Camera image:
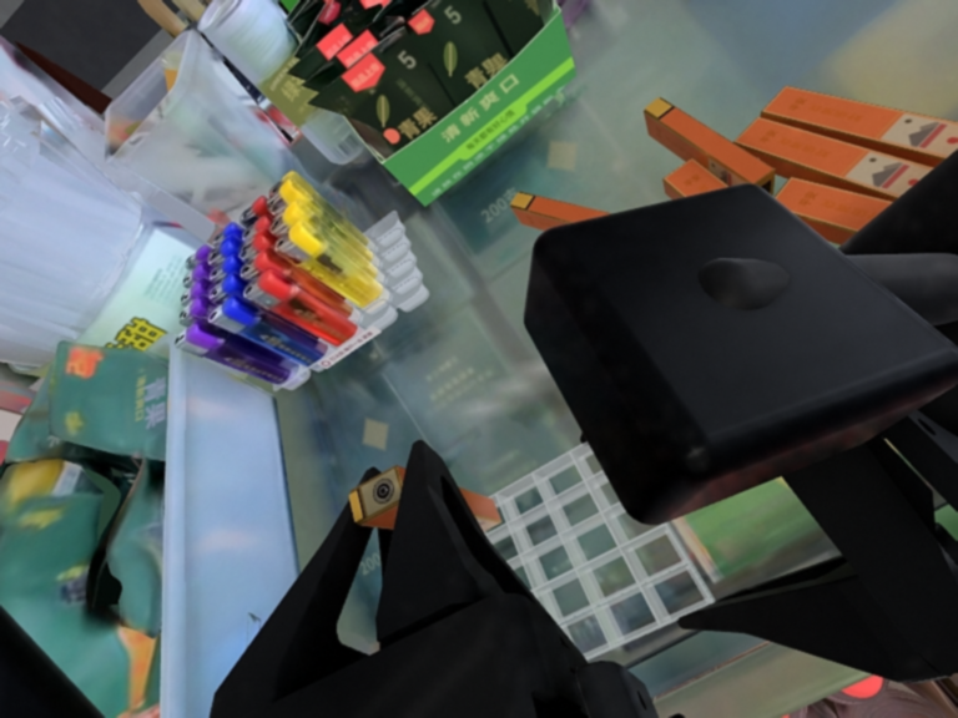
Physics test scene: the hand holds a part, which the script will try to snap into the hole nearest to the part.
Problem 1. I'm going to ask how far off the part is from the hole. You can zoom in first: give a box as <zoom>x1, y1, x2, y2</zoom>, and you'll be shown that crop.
<zoom>430, 440, 560, 570</zoom>
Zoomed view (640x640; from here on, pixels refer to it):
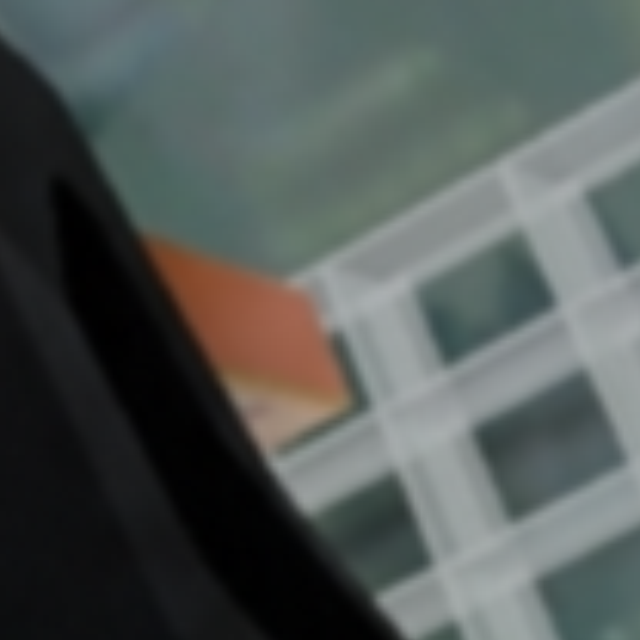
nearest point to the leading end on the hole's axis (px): [254, 385]
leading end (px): [249, 389]
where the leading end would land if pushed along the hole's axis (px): [257, 391]
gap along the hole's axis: 1.5 mm
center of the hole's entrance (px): [261, 387]
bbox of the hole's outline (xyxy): [157, 273, 371, 502]
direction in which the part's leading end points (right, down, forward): [0.38, 0.39, 0.84]
